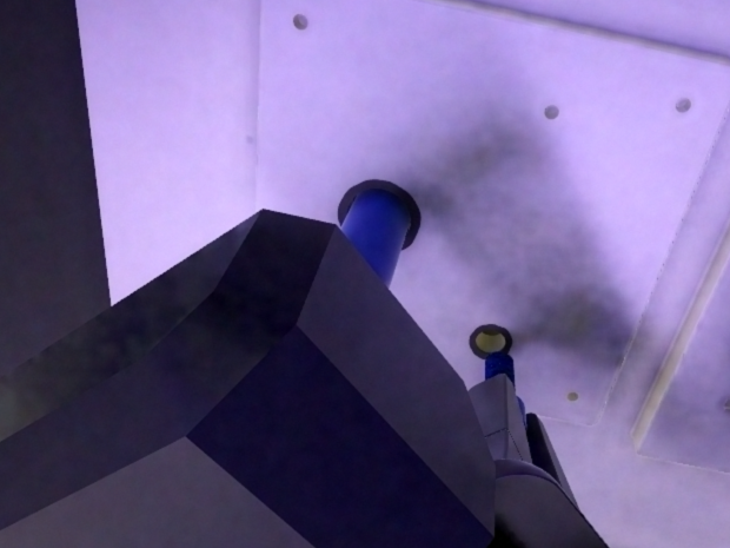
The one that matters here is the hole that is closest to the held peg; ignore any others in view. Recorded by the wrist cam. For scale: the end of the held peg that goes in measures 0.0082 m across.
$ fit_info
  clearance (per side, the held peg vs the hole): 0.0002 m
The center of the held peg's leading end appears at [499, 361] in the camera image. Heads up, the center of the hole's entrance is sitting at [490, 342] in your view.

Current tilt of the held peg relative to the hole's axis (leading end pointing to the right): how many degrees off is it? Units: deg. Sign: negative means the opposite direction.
-3

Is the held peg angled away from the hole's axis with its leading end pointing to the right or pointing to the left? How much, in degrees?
left, 3°
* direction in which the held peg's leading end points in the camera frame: [0.04, -0.59, 0.80]
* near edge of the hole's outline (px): [491, 329]
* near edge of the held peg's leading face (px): [500, 350]
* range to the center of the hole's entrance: 20.7 cm

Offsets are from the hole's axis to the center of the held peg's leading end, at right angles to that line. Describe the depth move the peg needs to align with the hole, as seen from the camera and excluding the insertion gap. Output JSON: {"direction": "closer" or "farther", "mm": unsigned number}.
{"direction": "closer", "mm": 2.8}
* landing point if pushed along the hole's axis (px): [499, 350]
